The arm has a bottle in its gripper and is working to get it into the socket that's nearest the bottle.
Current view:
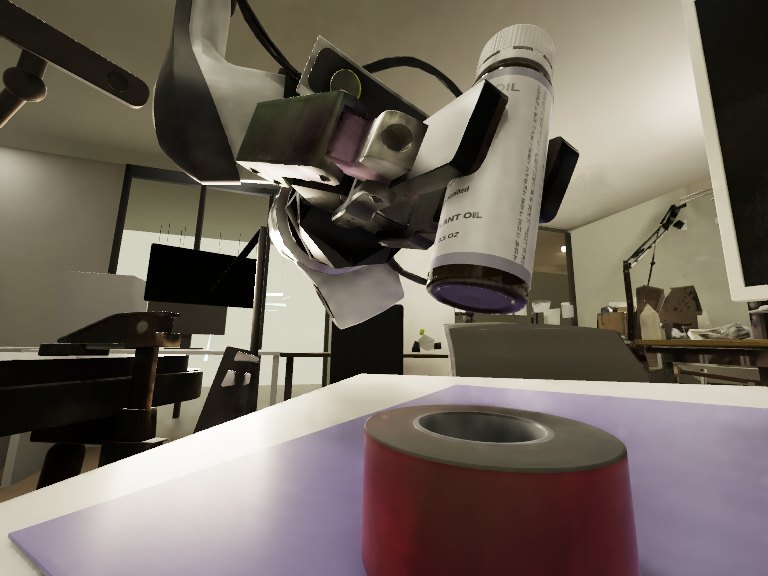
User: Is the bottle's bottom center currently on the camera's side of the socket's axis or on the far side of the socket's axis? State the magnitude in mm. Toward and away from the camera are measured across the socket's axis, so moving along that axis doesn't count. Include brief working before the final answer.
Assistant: Bottom at (473, 300), socket at (478, 424)
Gap along the axis ≈ 27.7 mm
Pushed straight in, it lands at (477, 425)
Its miss has a component of 0.9 px towards the camera
Scale that way ≈ 1.07 px/mm
Offset = 0.9 / 1.07 = 0.8 mm
=> camera's side, 0.8 mm
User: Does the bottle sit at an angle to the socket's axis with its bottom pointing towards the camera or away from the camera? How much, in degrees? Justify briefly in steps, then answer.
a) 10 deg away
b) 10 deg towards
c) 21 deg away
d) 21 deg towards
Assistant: If it were straight, the bottle would be seen about 97° from end-on
It's seen about 107° from end-on
Its upper end leans 107 - 97 = 10° away from the camera, so its bottom points towards the camera
=> b
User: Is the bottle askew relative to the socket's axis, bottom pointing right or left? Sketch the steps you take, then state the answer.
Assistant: Bottom at (473, 300)
50 mm back along its center line: (503, 131)
If it were straight, that would be at (467, 109)
The difference has a component of 37.0 px right
At about 3.95 px/mm, that's 37.0 / 3.95 = 9.4 mm
Its upper end leans asin(9.4 / 50) = 11° that way, so its bottom points left
=> left
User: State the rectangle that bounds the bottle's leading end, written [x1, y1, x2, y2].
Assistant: [424, 281, 526, 316]
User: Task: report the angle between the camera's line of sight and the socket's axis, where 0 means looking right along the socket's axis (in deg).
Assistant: 77 deg
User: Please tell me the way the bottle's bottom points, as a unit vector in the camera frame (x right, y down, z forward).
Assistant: [-0.24, 0.93, -0.28]
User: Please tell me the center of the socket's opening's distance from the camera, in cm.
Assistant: 8.1 cm
